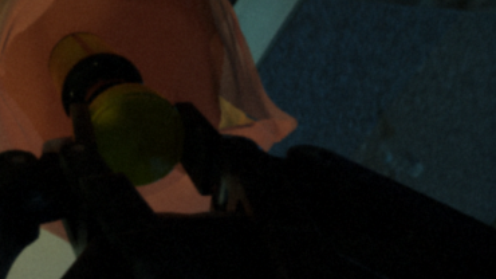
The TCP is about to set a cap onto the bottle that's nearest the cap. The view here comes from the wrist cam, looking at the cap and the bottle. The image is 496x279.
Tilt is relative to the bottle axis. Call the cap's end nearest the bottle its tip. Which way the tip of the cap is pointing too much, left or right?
It points too much to the right.
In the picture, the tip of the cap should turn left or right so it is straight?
left
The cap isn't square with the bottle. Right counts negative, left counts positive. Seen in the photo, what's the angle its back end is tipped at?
5°
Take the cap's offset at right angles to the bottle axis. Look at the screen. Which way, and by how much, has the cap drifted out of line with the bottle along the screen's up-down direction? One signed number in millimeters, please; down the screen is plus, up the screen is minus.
-6.1 mm
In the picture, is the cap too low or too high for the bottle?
It's too high in the picture.
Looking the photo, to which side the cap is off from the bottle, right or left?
Left
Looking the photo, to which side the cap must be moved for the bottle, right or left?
Right
